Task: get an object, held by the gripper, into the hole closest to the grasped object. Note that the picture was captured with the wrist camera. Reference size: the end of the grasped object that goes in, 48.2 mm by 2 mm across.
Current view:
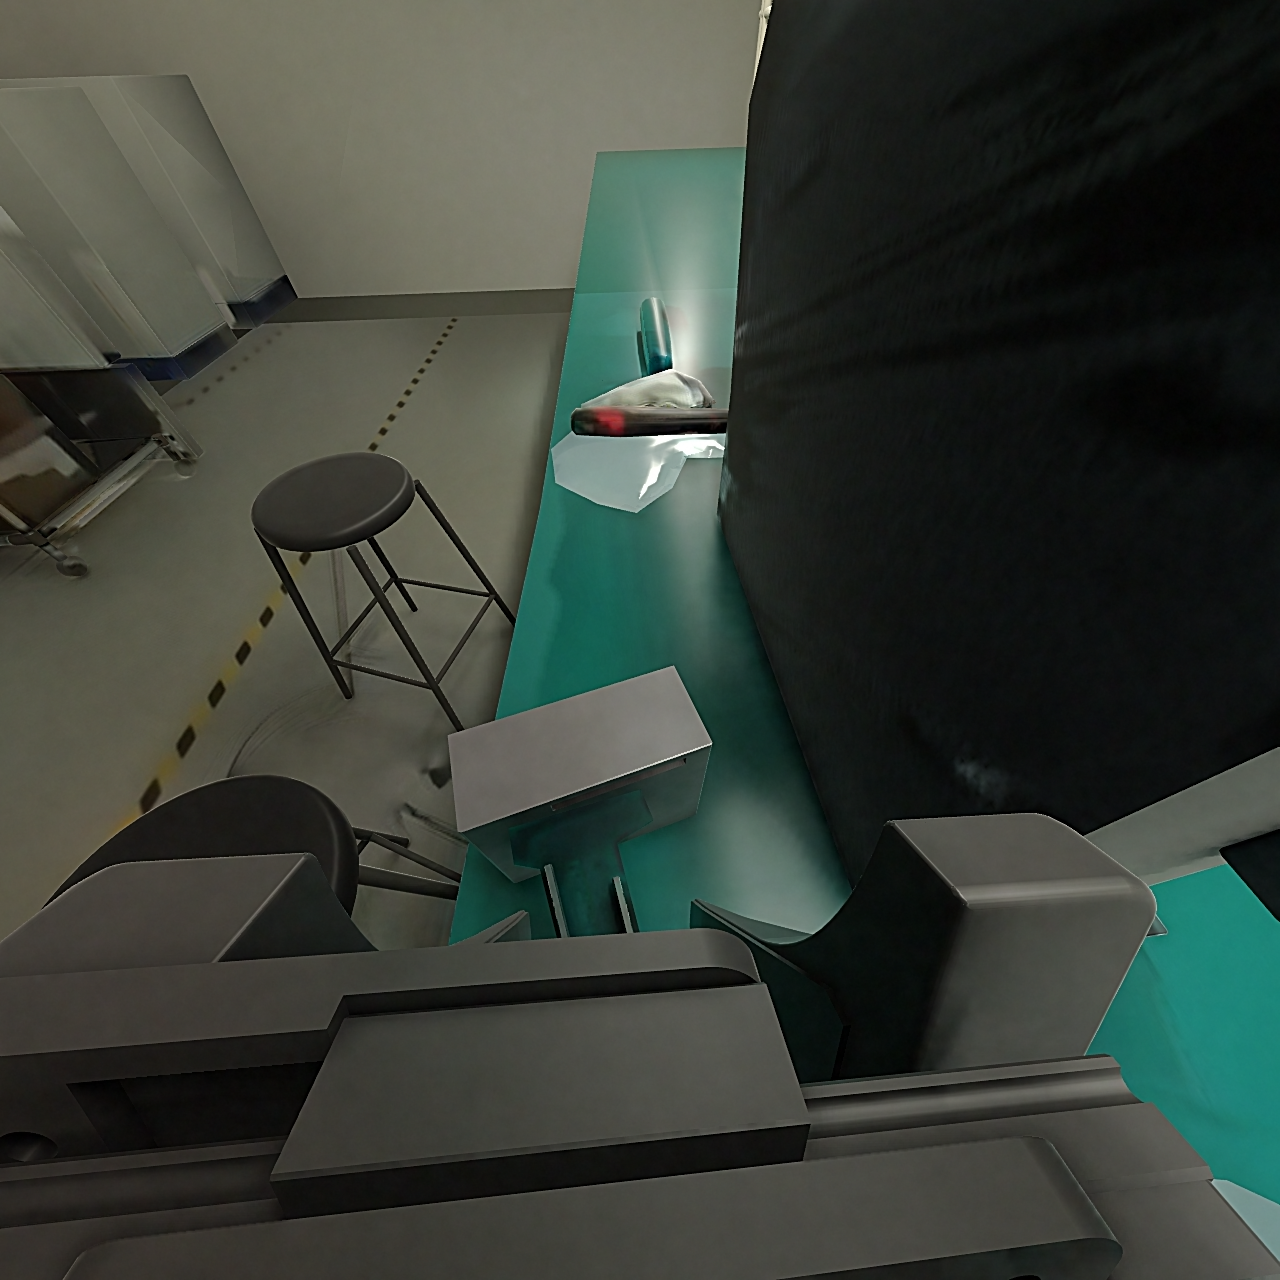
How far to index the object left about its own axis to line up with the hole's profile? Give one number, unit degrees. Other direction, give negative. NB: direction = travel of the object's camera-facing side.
3
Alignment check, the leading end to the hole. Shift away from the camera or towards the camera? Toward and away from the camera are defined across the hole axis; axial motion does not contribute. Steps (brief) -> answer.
Leading end at [576, 807], hole at [620, 784]
Gap along the axis ≈ 3.4 mm
Pushed straight in, it lands at [573, 798]
Its miss has a component of 2.7 px towards the camera
Scale that way ≈ 1.05 px/mm
Offset = 2.7 / 1.05 = 2.6 mm
Final answer: away
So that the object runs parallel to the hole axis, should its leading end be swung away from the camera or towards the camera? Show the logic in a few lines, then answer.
If it were straight, the object would be seen about 69° from end-on
It's seen about 75° from end-on
Its rear end leans 75 - 69 = 6° away from the camera, so its leading end points towards the camera
Final answer: away
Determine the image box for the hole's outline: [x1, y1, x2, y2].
[550, 757, 686, 811]
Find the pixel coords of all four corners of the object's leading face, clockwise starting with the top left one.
[508, 828], [639, 785], [639, 787], [509, 829]
